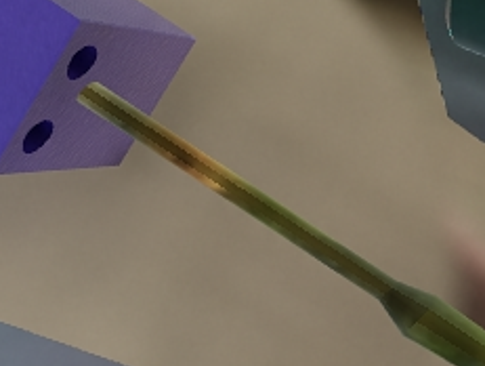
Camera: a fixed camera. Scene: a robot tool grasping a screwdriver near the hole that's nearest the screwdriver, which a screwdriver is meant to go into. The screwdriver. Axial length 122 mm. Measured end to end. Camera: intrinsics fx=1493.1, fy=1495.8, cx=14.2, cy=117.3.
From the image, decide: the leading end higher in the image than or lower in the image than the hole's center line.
Lower

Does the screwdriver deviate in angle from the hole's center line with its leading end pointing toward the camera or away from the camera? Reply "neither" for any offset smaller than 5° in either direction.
Toward
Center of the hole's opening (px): [82, 62]
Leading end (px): [85, 90]
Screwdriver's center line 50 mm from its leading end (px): [410, 308]
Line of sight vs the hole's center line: 70°
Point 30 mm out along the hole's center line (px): [264, 187]
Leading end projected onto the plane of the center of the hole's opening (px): [66, 76]
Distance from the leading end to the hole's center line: 3.4 mm
